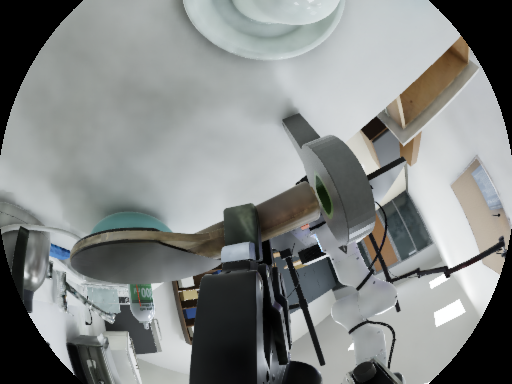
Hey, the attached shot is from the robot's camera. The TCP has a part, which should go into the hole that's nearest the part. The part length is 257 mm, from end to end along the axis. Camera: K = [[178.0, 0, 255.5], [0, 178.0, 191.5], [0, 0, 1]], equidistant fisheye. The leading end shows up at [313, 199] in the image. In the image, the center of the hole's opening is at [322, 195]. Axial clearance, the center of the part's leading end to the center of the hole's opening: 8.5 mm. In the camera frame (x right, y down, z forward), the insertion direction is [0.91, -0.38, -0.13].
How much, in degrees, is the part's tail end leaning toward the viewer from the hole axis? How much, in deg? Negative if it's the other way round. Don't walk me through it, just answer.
1

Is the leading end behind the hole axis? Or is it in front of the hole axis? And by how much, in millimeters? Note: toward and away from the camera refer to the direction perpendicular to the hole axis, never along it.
Hard to tell from this view: somewhere between 11.0 mm in front and 5.0 mm behind. A closer look or another angle would help.

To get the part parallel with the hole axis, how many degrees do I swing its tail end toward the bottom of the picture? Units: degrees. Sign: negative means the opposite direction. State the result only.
-2

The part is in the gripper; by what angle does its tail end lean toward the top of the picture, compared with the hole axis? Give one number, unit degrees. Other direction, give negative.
-2
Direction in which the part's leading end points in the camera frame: [0.91, -0.41, -0.10]
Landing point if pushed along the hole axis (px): [324, 195]
